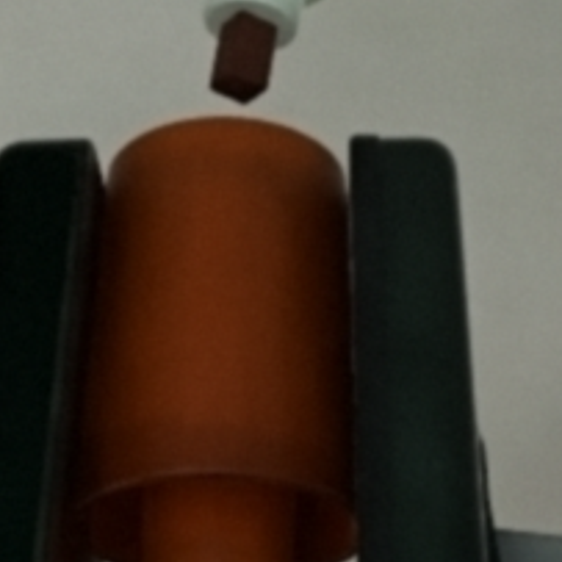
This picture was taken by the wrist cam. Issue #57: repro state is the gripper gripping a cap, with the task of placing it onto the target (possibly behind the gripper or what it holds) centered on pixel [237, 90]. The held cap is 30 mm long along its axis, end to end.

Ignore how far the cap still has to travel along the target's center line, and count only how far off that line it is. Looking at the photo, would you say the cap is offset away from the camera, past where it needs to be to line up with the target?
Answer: Yes

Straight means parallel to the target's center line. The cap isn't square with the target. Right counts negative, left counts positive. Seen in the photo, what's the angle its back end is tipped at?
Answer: -8°

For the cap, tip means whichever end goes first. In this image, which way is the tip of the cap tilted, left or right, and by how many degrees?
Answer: Left, 8 degrees

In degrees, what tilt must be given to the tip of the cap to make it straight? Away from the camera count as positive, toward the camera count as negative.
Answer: -4°

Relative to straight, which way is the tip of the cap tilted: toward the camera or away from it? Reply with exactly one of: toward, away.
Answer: away
